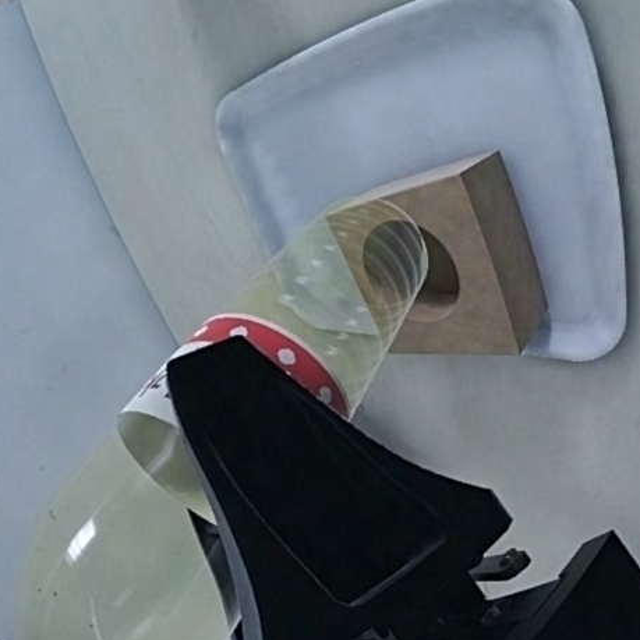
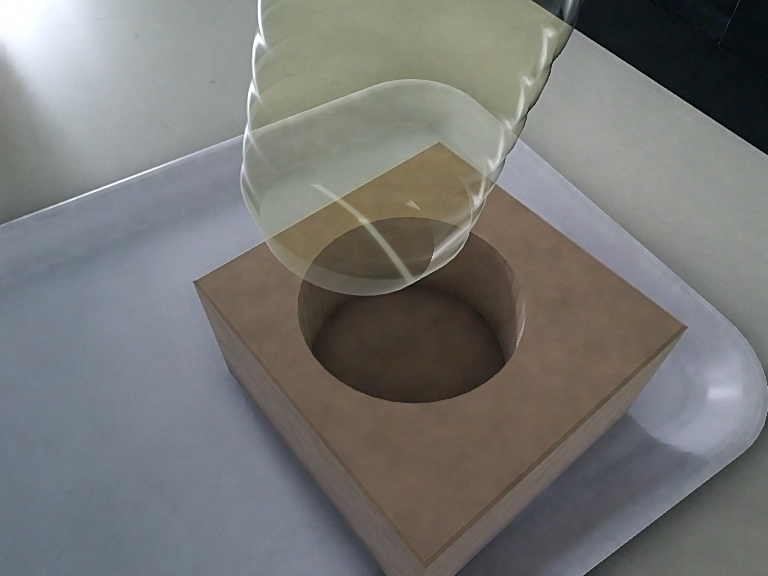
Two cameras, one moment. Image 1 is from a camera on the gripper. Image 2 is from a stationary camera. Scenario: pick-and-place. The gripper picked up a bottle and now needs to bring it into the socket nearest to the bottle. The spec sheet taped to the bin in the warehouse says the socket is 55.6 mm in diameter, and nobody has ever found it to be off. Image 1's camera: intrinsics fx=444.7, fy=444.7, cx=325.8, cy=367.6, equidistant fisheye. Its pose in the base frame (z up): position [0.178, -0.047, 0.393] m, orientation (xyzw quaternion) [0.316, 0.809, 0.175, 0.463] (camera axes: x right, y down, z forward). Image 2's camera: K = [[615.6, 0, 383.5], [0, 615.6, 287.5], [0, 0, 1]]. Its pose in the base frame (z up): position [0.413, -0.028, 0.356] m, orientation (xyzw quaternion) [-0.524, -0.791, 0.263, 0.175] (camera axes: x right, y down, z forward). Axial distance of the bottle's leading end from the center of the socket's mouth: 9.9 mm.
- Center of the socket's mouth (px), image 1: (408, 273)
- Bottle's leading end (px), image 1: (376, 242)
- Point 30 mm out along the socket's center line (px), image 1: (373, 302)
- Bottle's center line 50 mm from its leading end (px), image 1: (332, 300)
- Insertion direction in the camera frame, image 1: [0.64, -0.57, 0.51]
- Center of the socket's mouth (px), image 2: (411, 299)
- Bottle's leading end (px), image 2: (349, 226)
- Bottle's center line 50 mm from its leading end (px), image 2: (404, 39)
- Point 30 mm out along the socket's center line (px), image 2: (416, 215)
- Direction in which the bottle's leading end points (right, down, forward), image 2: [-0.25, 0.63, 0.74]
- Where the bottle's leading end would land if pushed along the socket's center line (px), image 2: (351, 251)
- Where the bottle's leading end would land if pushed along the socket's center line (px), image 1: (388, 234)
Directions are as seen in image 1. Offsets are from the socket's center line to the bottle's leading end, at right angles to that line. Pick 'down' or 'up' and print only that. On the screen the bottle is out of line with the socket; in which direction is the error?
up
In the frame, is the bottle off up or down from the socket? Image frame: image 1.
up
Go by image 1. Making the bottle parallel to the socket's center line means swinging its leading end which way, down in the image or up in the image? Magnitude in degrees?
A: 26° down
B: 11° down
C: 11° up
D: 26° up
B
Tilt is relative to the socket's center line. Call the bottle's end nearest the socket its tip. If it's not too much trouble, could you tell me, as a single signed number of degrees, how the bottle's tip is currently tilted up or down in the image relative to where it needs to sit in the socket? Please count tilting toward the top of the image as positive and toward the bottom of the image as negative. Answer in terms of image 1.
+11°
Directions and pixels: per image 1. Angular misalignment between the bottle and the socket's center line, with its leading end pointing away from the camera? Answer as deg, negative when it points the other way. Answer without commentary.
10
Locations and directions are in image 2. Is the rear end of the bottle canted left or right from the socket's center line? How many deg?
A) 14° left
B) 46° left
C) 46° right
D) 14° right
D
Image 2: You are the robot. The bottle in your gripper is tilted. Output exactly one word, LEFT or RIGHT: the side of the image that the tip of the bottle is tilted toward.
LEFT
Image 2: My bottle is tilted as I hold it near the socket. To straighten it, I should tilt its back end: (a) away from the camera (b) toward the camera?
b
